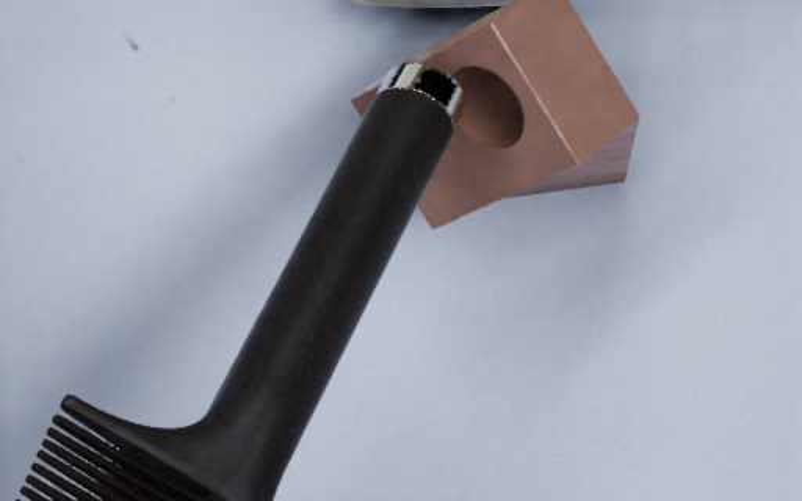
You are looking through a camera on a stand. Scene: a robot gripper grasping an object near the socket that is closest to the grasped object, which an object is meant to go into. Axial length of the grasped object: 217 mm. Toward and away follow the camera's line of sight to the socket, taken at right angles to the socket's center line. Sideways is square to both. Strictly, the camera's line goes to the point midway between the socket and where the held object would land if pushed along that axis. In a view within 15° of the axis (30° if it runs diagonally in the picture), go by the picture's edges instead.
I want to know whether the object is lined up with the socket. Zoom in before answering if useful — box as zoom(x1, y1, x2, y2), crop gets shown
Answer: zoom(160, 10, 640, 490)
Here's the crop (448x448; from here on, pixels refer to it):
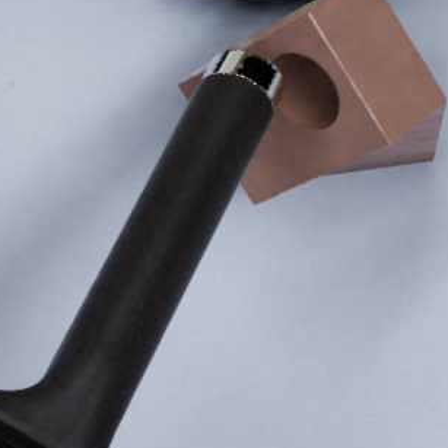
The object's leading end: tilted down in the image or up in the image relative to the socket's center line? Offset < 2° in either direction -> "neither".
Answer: up
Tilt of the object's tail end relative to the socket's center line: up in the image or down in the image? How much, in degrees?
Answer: 21° down
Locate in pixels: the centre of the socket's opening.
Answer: (303, 91)
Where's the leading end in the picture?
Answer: (249, 73)
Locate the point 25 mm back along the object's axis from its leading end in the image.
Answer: (211, 149)
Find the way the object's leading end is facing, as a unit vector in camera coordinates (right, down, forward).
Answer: [0.35, -0.74, 0.57]
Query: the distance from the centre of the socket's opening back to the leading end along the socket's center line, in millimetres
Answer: 13
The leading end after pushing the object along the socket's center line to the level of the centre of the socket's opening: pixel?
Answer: (282, 49)
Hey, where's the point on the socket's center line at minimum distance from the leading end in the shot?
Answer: (270, 116)
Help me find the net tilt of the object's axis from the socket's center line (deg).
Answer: 21
